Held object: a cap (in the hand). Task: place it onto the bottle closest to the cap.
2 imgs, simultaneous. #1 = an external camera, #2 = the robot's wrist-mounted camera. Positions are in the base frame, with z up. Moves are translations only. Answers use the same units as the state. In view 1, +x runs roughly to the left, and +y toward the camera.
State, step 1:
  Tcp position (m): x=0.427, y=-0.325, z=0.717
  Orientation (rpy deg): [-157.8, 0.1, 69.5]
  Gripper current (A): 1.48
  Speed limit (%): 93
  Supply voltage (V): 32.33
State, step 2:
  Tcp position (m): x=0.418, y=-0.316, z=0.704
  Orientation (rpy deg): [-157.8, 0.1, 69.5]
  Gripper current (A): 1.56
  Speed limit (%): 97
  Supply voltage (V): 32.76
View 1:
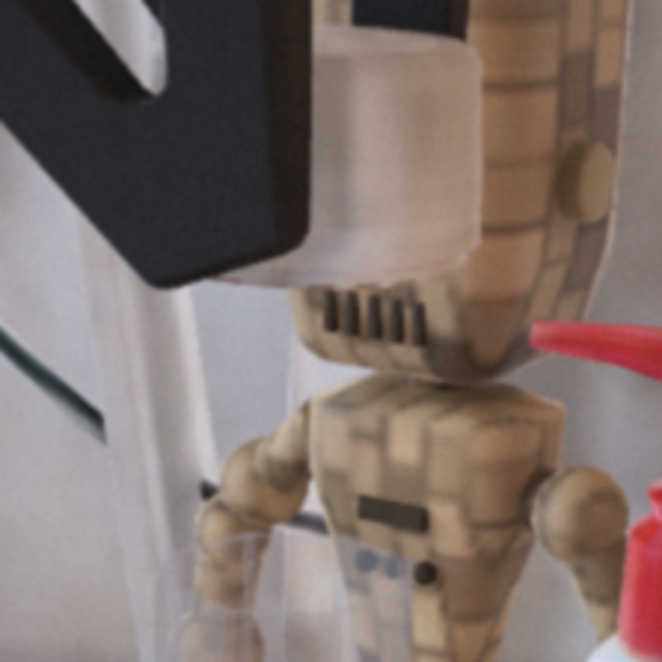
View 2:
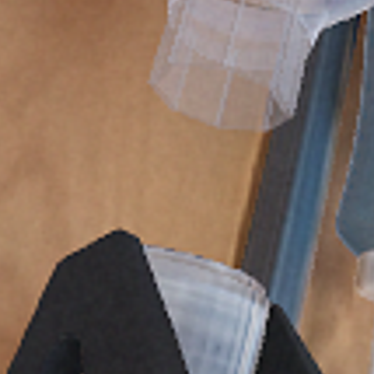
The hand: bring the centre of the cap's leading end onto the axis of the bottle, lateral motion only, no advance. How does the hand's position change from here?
x=0.001, y=0.001, z=0.000
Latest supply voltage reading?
32.76 V
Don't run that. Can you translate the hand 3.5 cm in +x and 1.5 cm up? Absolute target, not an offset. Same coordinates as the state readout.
x=0.453, y=-0.316, z=0.719
